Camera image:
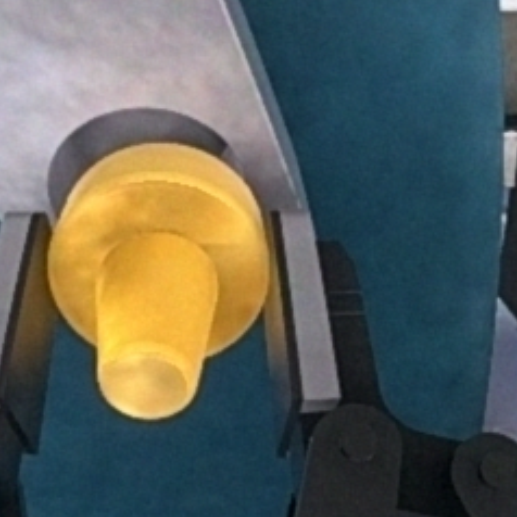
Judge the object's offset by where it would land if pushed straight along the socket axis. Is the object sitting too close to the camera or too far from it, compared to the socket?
Too far

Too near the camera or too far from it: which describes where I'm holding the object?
Too far from it.

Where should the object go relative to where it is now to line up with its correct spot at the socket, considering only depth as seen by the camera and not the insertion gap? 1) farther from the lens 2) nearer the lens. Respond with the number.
2

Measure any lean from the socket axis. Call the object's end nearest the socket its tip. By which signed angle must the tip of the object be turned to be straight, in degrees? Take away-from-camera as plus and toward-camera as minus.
-15°

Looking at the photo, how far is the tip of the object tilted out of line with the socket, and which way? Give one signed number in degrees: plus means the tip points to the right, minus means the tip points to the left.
2°

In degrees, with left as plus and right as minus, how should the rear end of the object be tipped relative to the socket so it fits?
-2°

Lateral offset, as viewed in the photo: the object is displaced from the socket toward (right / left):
Right

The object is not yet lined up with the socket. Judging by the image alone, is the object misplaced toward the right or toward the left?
Toward the right

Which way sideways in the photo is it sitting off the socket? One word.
right
